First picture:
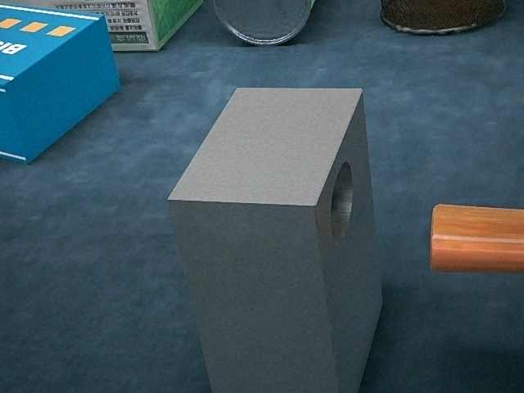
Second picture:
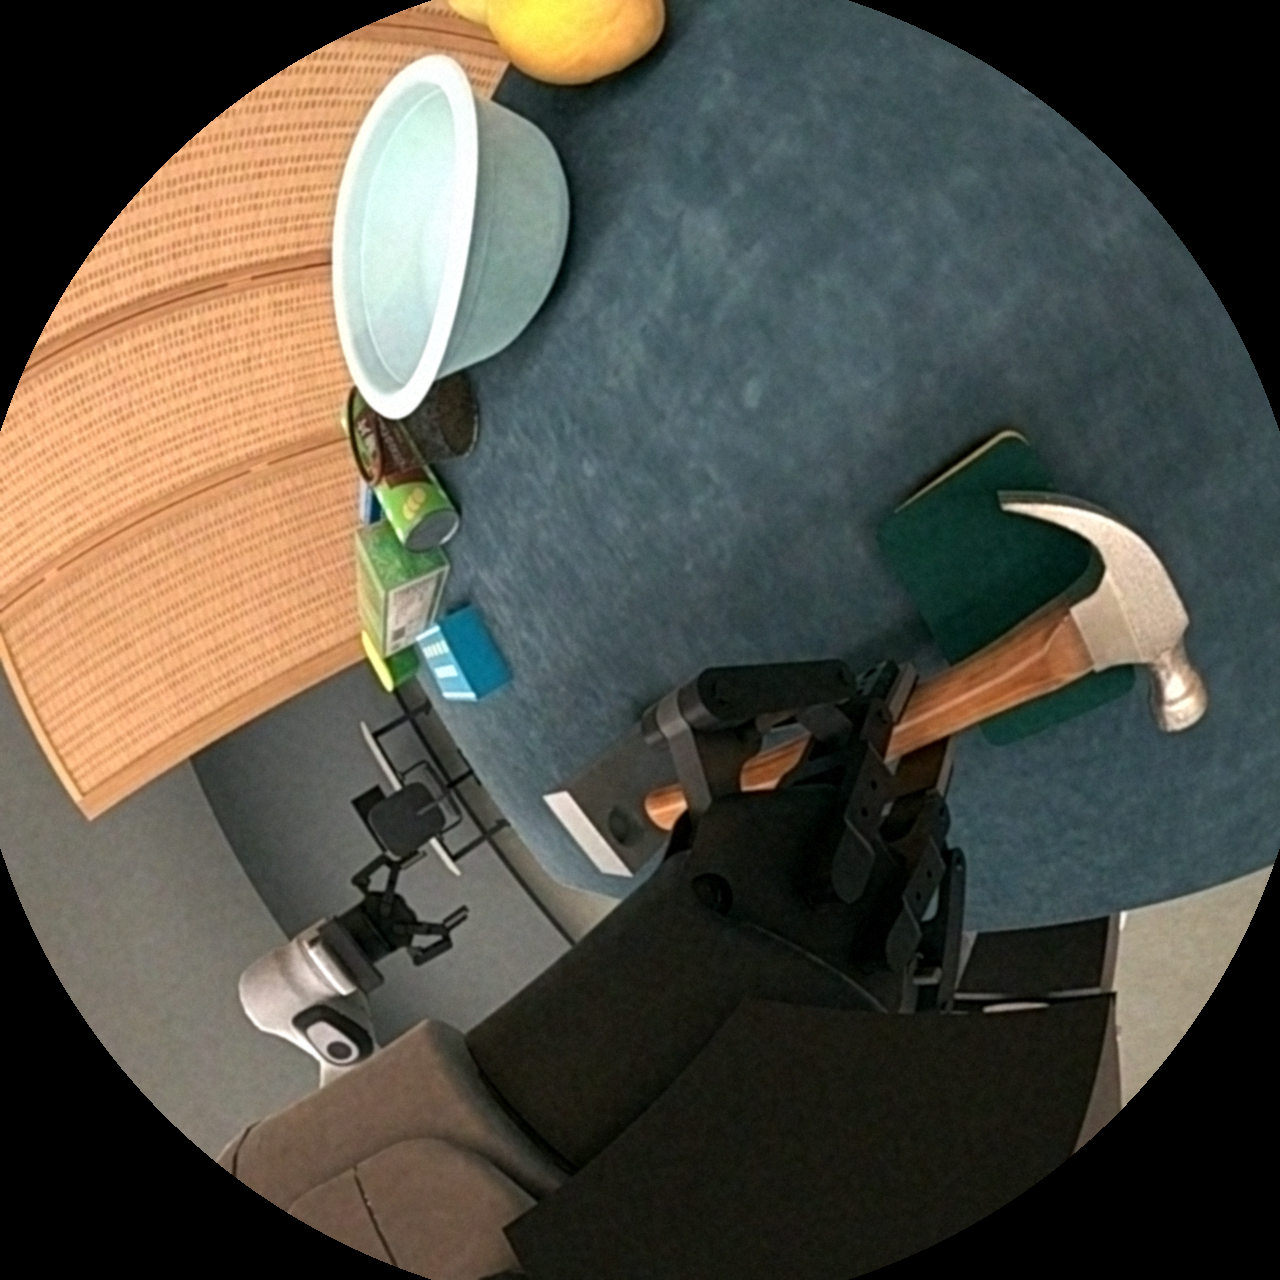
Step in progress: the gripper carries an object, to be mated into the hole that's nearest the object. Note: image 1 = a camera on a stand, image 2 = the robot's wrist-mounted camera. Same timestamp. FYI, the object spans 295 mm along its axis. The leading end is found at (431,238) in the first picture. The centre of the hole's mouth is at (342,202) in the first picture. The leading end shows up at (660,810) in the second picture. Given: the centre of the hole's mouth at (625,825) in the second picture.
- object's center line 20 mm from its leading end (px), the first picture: (491,240)
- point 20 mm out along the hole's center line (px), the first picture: (399,205)
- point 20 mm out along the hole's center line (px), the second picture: (639,825)
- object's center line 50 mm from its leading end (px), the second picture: (704,796)
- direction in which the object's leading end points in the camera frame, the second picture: [-0.47, 0.45, 0.76]
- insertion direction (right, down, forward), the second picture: [-0.49, 0.36, 0.79]
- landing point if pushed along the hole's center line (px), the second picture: (638,812)
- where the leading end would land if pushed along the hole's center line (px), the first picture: (346,233)
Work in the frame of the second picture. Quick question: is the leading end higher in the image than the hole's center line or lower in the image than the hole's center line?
higher
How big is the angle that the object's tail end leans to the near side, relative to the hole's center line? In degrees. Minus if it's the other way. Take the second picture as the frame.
1
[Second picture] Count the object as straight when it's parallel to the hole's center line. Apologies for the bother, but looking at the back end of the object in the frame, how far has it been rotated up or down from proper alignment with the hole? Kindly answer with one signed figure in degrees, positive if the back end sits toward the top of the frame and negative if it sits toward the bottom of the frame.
+5°
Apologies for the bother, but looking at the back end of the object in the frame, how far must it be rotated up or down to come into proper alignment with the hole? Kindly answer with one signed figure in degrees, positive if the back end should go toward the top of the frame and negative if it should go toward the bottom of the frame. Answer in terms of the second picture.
-5°
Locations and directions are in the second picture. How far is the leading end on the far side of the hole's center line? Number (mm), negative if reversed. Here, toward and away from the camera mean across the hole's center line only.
10.8
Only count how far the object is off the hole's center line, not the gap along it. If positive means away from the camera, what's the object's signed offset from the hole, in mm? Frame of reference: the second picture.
+10.8 mm
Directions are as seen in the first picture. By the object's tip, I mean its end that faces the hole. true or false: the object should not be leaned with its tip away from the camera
false
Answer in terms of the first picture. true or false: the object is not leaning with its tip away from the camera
true
